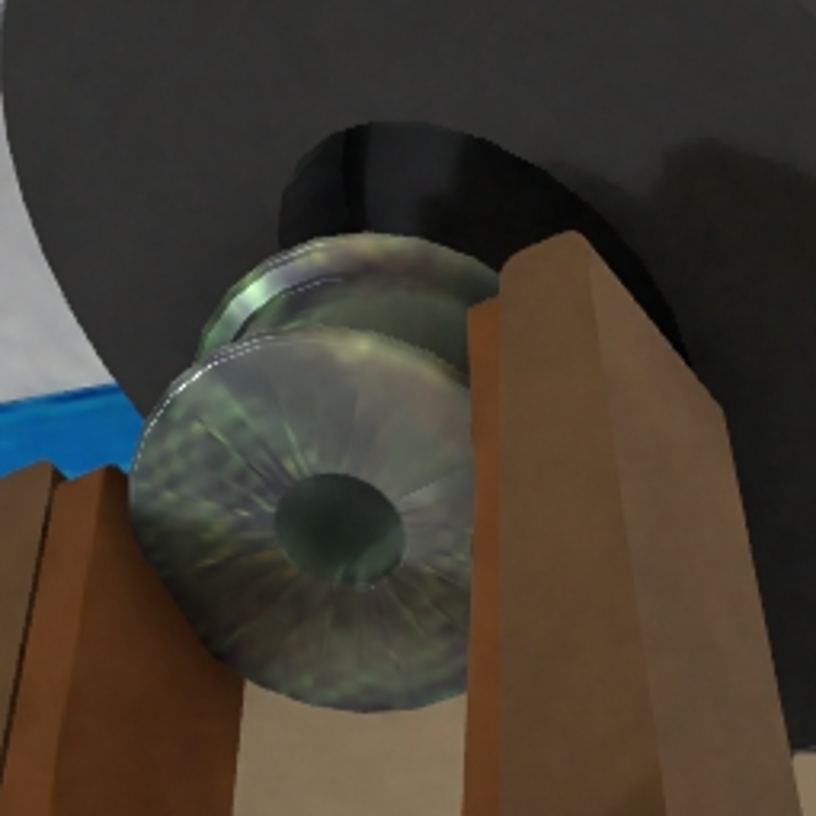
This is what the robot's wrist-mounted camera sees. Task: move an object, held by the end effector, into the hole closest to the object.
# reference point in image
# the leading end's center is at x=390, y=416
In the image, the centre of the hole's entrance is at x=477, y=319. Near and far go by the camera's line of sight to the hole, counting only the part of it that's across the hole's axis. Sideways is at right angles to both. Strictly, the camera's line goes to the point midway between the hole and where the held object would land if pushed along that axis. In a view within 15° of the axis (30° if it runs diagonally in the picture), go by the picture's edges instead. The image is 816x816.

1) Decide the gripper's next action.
Tilt the object's back end 8° to the left and 23° further from the camera, pivoting on its leading end. Then guide it straight in.
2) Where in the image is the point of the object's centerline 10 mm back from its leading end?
x=342, y=522
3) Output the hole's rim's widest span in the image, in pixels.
479 px
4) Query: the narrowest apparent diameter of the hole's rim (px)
297 px
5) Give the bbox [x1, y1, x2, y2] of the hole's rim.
[277, 121, 692, 502]
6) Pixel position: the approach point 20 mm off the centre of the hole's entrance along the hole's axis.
x=266, y=576
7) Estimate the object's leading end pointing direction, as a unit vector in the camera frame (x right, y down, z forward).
[0.18, -0.40, 0.90]
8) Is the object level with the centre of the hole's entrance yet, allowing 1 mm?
no
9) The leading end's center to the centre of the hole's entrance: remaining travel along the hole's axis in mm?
9 mm
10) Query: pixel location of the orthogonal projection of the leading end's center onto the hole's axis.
x=390, y=425
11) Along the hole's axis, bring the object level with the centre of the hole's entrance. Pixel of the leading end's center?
x=478, y=309
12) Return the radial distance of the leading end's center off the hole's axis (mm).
1 mm
